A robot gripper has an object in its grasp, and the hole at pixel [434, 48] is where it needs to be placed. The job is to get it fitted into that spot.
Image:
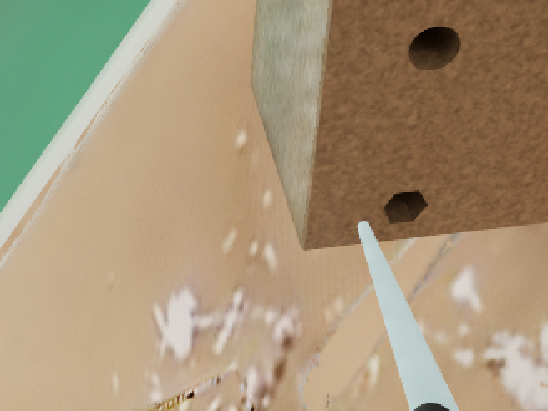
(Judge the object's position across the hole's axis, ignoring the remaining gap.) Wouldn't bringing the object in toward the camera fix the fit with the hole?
Yes
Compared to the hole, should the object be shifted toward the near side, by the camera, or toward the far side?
Toward the near side, 8.5 mm.
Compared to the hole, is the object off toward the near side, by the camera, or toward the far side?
Toward the far side, 8.5 mm.
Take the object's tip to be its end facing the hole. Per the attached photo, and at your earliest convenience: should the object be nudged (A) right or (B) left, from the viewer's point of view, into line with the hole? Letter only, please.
A
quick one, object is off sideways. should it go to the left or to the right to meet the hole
to the right
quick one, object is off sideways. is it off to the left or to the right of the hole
to the left
